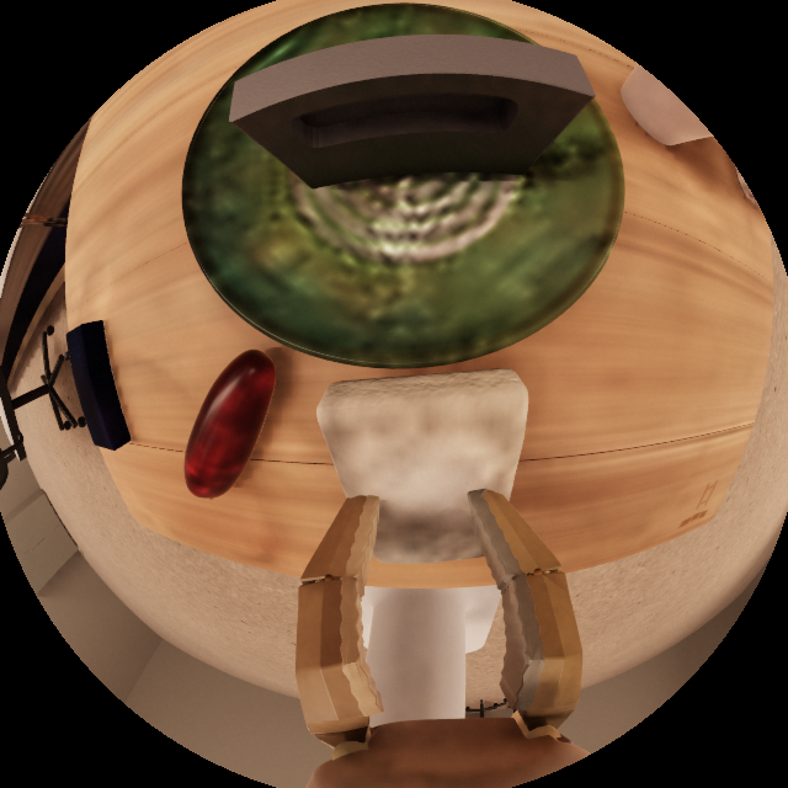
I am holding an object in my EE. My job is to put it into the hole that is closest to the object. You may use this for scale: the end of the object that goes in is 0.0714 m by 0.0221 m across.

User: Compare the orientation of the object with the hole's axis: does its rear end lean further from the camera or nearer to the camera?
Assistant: Further
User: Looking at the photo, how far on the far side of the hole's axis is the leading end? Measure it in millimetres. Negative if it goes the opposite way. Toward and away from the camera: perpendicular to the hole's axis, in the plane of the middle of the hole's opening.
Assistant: 2
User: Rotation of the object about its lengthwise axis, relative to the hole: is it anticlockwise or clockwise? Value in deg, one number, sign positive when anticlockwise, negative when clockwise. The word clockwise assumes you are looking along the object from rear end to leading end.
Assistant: -1.5
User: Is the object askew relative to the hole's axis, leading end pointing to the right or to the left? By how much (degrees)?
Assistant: Left, 0.8°
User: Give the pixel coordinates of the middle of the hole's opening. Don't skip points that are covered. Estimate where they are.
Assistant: (404, 116)
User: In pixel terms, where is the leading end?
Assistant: (421, 382)
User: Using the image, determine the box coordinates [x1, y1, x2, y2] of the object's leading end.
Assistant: [320, 364, 522, 403]
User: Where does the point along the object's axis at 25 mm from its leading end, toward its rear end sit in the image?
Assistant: (425, 441)
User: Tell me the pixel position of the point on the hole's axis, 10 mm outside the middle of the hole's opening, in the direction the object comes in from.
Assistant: (408, 138)
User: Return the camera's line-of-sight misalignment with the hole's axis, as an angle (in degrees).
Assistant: 52.8°
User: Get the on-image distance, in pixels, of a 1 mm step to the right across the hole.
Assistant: 3.1
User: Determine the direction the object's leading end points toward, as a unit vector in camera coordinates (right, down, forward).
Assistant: [-0.12, -0.86, -0.50]
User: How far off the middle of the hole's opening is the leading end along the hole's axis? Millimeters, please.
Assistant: 92 mm
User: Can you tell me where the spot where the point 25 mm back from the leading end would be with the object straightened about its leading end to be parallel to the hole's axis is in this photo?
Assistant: (425, 449)
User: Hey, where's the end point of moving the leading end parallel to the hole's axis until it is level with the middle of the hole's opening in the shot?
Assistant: (396, 120)
